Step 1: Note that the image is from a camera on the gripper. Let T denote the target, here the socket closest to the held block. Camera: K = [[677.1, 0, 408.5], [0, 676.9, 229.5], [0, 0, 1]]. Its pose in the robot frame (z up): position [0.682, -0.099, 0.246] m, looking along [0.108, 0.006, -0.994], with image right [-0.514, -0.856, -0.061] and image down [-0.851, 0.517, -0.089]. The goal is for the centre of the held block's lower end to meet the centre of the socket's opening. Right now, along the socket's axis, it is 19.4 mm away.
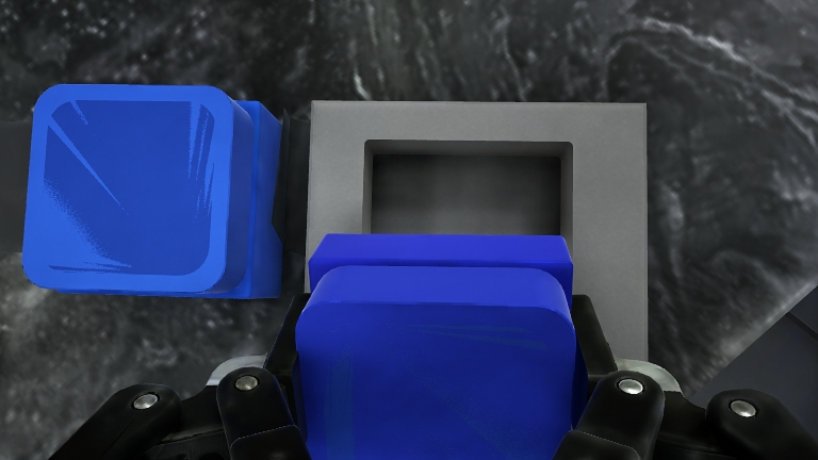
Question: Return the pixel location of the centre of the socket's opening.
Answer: (466, 244)

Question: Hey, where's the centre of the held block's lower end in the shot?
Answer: (443, 341)

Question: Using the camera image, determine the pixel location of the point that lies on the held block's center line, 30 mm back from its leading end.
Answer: (436, 403)

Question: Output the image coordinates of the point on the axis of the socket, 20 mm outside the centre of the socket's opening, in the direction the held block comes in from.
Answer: (467, 239)

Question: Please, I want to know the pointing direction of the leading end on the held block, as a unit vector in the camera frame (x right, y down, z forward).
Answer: [0.10, -0.33, 0.94]

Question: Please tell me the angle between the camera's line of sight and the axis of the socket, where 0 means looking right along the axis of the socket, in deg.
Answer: 4°

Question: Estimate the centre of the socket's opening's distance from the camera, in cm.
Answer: 21.0 cm

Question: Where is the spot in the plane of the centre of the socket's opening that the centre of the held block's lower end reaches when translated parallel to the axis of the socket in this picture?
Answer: (443, 336)

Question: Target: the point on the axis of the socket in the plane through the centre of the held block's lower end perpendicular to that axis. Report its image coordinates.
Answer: (467, 239)

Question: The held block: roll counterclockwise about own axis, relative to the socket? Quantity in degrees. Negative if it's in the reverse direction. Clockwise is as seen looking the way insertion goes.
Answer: 1

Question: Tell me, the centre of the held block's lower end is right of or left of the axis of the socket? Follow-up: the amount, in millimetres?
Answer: left, 7 mm

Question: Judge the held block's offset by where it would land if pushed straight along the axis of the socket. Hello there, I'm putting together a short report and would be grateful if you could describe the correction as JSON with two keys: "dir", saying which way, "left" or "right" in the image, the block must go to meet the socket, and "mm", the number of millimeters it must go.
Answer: {"dir": "right", "mm": 7}

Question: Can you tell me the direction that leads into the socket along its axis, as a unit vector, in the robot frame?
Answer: [0.00, 0.00, -1.00]

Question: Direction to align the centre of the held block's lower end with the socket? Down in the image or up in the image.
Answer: up

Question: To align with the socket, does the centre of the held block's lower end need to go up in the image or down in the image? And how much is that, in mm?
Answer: up, 28 mm

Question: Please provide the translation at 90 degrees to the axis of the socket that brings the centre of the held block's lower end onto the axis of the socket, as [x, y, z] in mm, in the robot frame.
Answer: [20.8, -20.5, 0.0]

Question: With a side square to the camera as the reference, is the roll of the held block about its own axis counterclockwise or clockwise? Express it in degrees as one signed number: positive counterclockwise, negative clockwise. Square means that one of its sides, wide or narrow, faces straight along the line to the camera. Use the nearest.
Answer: 6

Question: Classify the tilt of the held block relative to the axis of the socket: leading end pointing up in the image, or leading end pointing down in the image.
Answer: up

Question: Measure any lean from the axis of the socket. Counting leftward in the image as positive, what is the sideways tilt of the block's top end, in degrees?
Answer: 3°

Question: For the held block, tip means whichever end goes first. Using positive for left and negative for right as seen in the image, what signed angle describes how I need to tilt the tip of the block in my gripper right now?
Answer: 3°

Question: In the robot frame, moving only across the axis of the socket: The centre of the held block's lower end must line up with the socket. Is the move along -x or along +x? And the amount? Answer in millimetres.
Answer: +x, 21 mm

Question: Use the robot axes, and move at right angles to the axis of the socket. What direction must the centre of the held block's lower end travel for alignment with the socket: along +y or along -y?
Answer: -y
